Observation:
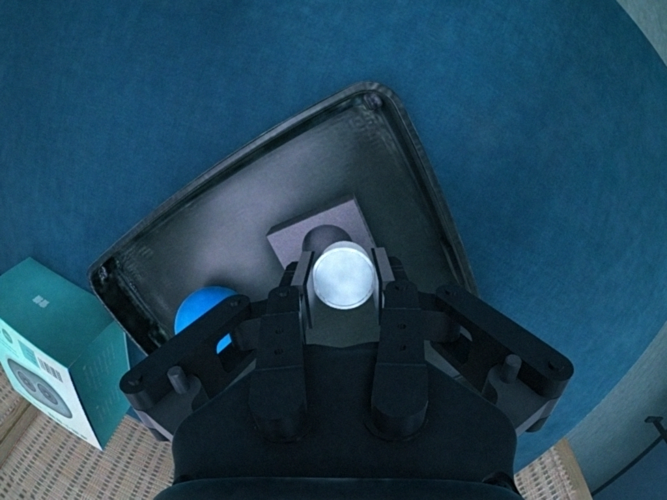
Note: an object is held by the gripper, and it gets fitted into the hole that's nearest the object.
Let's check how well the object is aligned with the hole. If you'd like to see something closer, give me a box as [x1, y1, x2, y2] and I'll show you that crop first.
[280, 180, 450, 350]
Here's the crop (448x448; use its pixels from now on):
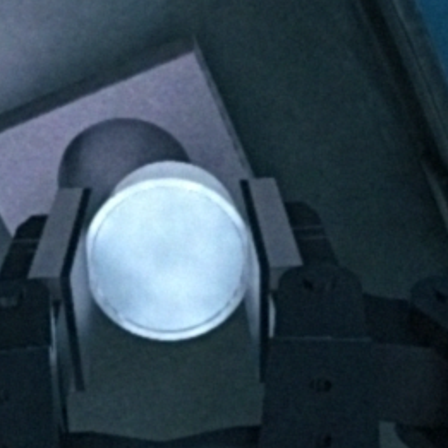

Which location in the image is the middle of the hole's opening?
[125, 182]

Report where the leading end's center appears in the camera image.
[170, 227]

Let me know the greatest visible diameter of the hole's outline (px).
137 px

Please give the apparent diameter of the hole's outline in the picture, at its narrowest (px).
124 px

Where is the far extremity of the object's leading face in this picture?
[164, 291]

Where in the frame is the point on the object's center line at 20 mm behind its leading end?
[168, 255]

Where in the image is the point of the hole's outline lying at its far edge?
[121, 242]

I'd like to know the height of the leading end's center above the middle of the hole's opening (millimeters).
39.8 mm

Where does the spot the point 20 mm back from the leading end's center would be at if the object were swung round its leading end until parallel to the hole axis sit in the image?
[169, 277]

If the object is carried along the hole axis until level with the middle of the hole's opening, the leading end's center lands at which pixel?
[171, 155]

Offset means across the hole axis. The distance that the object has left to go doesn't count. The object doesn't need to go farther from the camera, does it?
Yes, it does.

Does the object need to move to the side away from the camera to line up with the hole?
Yes

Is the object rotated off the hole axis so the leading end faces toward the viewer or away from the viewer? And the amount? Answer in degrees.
away, 12°

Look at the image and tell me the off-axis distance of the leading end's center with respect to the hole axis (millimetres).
13.7 mm
